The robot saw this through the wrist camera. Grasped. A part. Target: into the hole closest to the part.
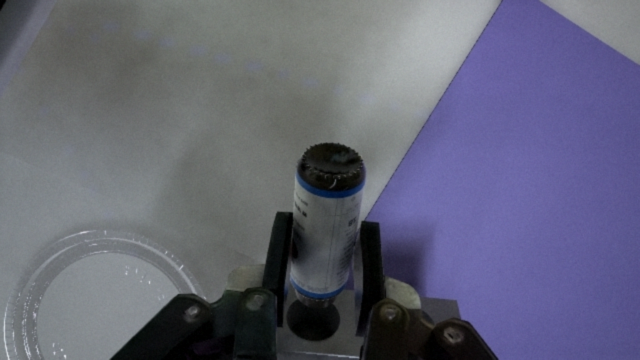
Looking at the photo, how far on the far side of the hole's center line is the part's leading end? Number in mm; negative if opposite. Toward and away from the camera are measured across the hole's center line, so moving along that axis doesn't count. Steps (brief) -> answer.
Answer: Leading end at [316, 290], hole at [313, 317]
Gap along the axis ≈ 23.4 mm
Pushed straight in, it lands at [312, 324]
Its miss has a component of 6.6 px nearer to the camera
Scale that way ≈ 1.82 px/mm
Offset = 6.6 / 1.82 = 3.6 mm
So: -3.6
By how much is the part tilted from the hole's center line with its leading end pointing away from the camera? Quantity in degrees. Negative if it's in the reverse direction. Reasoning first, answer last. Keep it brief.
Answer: If it were straight, the part would be seen about 40° from end-on
It's seen about 38° from end-on
Its rear end leans 40 - 38 = 2° nearer to the camera, so its leading end points further from the camera
So: +2
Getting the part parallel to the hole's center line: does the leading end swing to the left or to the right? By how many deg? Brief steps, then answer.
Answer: Leading end at [316, 290]
50 mm back along its center line: [327, 203]
If it were straight, that would be at [328, 200]
The difference has a component of 0.9 px to the left
At about 2.75 px/mm, that's 0.9 / 2.75 = 0.3 mm
Its rear end leans asin(0.3 / 50) = 0° that way
So: 0 degrees
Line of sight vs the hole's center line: 37 degrees
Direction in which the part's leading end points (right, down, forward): [-0.08, 0.78, 0.63]
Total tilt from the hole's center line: 2 degrees
